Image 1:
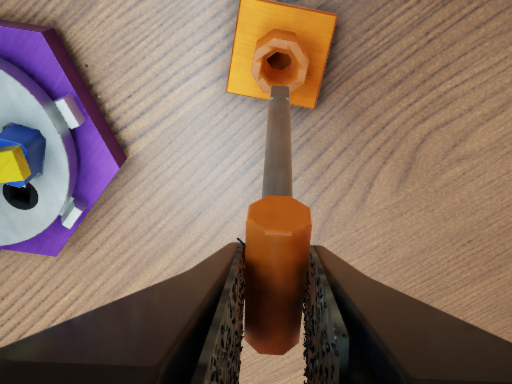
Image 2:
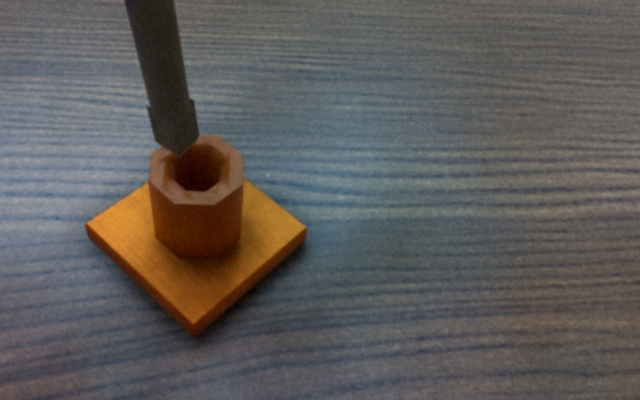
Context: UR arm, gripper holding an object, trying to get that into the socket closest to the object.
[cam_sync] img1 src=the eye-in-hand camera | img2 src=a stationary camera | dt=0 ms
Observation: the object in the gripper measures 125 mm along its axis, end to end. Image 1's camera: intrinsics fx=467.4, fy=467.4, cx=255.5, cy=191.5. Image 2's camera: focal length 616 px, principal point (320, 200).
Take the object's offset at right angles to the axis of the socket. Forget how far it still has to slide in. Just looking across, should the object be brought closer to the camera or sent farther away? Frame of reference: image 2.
farther away
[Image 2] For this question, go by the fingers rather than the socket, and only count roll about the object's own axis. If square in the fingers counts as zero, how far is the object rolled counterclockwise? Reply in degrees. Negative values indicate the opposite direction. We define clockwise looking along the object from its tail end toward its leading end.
-1
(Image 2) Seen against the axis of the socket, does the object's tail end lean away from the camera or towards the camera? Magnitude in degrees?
towards, 4°
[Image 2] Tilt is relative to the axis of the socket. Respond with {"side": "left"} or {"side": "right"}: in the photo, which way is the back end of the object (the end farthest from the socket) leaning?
{"side": "left"}
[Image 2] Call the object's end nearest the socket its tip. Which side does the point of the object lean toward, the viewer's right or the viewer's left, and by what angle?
The viewer's right, 4°
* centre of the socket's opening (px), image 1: (279, 67)
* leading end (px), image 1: (279, 92)
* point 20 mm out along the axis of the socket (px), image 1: (279, 78)
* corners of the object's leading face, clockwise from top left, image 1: (272, 84), (287, 84), (286, 99), (271, 99)
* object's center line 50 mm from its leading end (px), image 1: (278, 144)
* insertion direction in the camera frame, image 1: [0.04, -0.46, 0.89]
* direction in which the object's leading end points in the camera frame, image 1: [0.05, -0.56, 0.83]
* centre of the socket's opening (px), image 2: (197, 167)
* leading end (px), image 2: (178, 144)
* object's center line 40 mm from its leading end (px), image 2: (154, 22)
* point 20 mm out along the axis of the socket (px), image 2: (195, 117)
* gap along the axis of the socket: 15.8 mm
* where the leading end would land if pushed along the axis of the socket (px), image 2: (181, 183)
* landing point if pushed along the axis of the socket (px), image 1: (279, 83)
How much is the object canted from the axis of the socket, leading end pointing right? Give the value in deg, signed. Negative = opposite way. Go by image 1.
+1
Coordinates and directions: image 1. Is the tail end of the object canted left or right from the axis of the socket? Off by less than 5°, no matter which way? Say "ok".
ok
